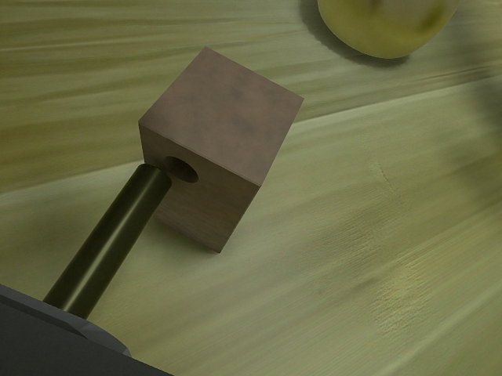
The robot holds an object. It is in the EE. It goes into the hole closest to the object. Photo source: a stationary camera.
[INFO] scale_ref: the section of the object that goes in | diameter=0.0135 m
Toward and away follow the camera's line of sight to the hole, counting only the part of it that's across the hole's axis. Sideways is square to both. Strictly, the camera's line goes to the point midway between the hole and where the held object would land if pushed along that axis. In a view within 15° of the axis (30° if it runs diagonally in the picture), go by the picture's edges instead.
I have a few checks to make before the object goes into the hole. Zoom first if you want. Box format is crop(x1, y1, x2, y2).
crop(60, 110, 250, 300)
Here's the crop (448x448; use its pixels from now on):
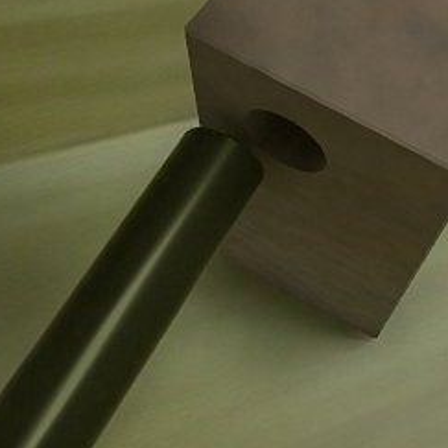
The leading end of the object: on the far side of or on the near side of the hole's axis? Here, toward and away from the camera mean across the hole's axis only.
Far side
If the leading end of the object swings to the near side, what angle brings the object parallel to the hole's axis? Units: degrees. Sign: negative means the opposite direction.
+5
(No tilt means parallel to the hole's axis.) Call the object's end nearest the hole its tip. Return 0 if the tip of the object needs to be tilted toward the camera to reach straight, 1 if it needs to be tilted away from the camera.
0
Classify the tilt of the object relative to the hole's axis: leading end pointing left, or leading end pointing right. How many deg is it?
3 deg left
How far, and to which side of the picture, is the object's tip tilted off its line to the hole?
3° to the left
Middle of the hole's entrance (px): [284, 142]
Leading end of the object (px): [226, 153]
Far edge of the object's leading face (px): [216, 169]
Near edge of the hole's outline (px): [298, 125]
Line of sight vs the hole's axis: 64 deg
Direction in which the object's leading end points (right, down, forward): [0.31, -0.78, 0.55]
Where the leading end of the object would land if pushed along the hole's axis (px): [237, 138]
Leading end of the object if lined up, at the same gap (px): [273, 158]
